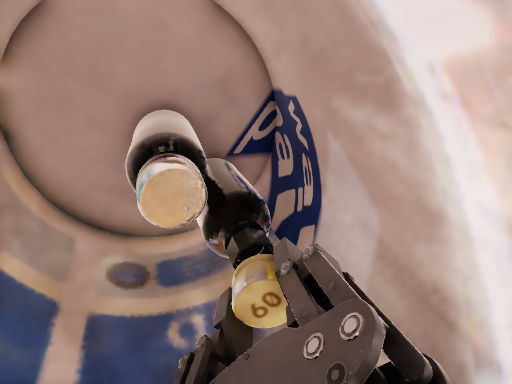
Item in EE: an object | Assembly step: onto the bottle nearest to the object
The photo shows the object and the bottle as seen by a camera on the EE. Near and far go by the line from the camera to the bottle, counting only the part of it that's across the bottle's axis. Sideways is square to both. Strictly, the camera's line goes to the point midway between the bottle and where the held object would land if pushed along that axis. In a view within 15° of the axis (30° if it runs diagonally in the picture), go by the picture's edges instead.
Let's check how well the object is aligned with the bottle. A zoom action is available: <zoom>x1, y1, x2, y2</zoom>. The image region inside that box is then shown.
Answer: <zoom>210, 210, 310, 310</zoom>
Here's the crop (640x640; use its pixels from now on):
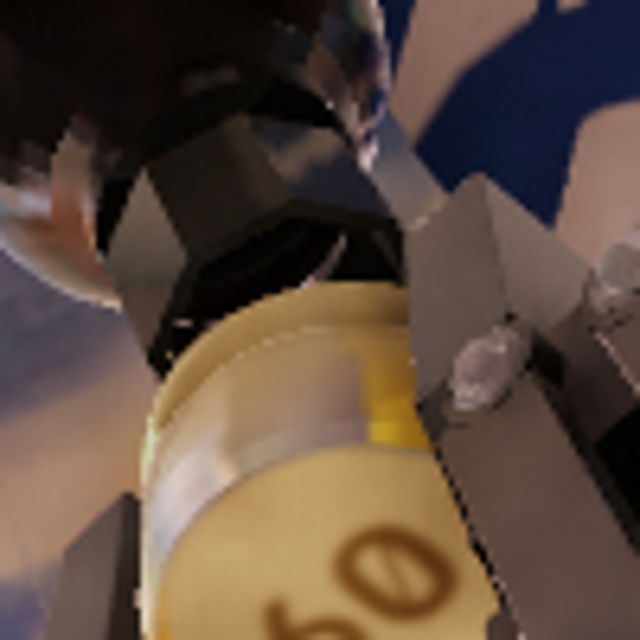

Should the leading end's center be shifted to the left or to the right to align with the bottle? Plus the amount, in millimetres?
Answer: 0.6 mm right

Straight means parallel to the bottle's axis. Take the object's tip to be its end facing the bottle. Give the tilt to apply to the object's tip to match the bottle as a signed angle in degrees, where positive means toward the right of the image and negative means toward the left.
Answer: -16°

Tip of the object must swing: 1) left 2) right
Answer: 1

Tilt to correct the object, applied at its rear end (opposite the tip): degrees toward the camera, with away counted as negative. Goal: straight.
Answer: -8°

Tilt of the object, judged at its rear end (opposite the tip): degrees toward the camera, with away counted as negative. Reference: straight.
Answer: 8°

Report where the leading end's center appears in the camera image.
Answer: (347, 442)

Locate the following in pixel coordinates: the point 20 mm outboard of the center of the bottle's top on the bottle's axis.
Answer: (387, 497)

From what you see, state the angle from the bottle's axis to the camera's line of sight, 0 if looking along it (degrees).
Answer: 39

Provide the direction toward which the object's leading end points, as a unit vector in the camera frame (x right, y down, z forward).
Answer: [-0.01, -0.38, 0.93]

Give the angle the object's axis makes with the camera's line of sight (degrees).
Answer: 37

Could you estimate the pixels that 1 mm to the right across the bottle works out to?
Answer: 13.4

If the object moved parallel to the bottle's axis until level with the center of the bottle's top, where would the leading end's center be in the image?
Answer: (285, 331)
